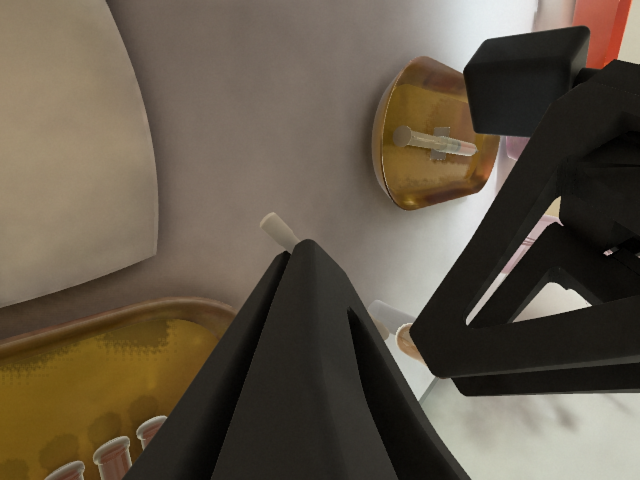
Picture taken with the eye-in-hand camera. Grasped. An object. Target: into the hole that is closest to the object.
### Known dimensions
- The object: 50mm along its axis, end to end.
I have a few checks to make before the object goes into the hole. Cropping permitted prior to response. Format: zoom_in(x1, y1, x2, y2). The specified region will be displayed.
zoom_in(350, 280, 450, 380)
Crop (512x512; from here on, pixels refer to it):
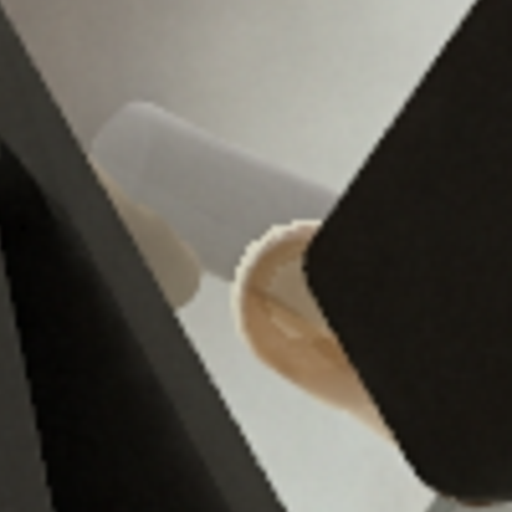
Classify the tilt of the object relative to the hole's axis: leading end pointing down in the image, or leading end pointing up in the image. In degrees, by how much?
Unclear from this view: probably between 16° up and 18° down. I'd look again from closer, or from another side.
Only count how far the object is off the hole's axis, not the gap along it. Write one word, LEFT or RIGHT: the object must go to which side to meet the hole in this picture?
RIGHT
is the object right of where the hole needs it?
no
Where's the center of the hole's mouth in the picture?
(308, 299)
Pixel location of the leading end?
(167, 278)
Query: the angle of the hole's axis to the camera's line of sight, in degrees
24°
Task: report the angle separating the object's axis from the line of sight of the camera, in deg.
33°
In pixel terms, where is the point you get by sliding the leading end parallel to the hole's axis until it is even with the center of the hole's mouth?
(237, 325)
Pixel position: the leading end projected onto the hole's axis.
(243, 248)
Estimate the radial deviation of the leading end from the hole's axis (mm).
4.5 mm
